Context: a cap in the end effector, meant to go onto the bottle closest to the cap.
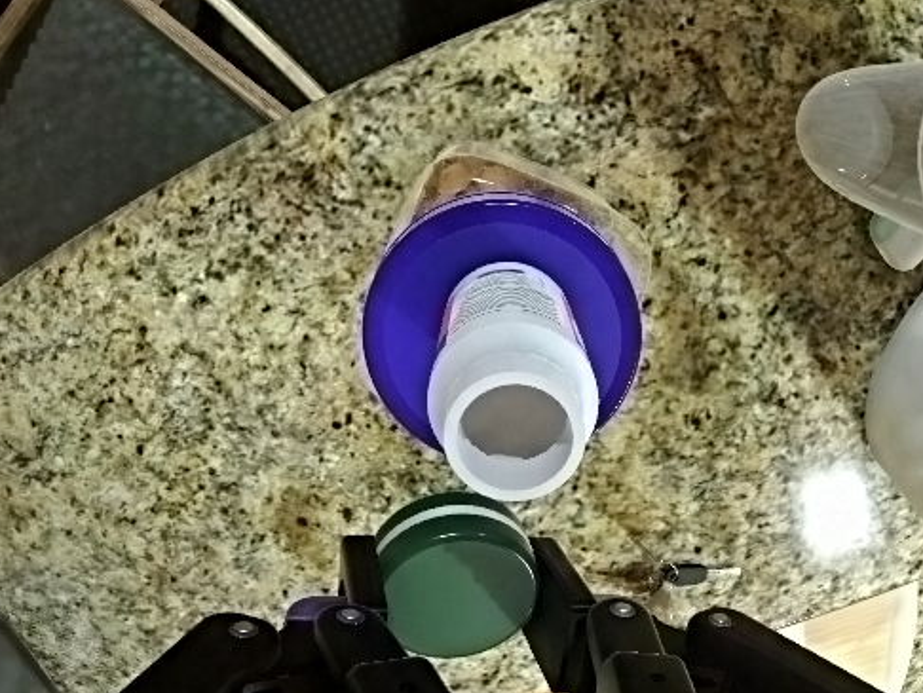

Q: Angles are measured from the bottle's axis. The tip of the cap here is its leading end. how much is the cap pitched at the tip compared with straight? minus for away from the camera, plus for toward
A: +4°

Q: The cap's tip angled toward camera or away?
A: toward

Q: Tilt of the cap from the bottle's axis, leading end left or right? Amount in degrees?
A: 11 deg left

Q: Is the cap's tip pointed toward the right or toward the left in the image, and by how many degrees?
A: Toward the left, 11°

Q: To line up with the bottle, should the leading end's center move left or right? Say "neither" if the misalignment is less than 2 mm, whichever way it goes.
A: Right

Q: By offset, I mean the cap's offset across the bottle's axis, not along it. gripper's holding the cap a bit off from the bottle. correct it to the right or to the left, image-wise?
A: to the right

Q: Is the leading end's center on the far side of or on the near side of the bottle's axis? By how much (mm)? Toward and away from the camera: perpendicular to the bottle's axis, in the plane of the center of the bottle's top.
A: 16 mm to the far side

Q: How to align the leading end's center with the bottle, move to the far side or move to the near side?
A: Near side
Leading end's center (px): [449, 559]
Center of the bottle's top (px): [514, 439]
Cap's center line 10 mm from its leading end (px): [454, 587]
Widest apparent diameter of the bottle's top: 143 px
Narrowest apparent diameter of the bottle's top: 129 px
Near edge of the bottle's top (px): [517, 371]
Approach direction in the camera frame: [0.20, -0.48, 0.86]
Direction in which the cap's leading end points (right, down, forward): [0.00, -0.53, 0.85]
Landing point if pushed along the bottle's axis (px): [456, 489]
